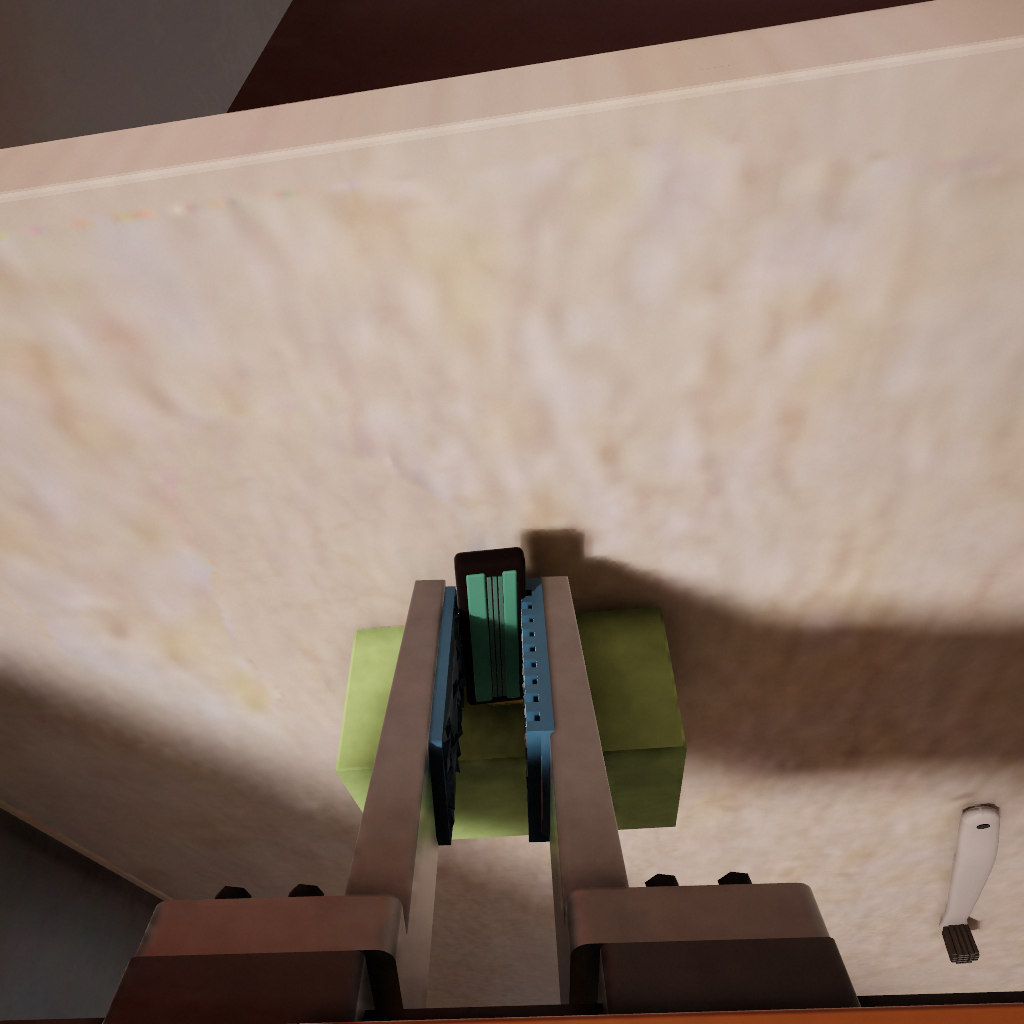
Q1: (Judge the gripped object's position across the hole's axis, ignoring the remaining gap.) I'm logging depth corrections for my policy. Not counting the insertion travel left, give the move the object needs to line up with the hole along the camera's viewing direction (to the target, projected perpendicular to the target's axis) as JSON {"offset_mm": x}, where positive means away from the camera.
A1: {"offset_mm": 2.1}
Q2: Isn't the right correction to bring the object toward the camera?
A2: No
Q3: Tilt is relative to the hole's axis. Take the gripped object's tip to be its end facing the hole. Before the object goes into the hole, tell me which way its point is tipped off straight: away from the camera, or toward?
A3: Toward
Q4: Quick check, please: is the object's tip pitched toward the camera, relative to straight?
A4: Yes
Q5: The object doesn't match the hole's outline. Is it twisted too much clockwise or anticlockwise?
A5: anticlockwise
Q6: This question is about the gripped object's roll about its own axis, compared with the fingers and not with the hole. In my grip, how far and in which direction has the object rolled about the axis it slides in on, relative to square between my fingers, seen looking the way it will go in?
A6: 6° counterclockwise
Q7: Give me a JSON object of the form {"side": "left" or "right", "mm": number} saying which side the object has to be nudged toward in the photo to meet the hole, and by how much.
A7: {"side": "right", "mm": 4.3}
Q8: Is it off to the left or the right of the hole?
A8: left
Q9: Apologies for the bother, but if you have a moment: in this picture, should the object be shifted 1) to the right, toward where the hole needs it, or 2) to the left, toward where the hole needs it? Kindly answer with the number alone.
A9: 1
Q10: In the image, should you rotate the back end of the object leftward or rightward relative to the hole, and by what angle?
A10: Leftward, 6°
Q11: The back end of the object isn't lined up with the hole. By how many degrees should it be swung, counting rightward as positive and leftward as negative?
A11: -6°
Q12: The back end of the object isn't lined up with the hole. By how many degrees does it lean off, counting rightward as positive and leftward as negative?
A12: +6°
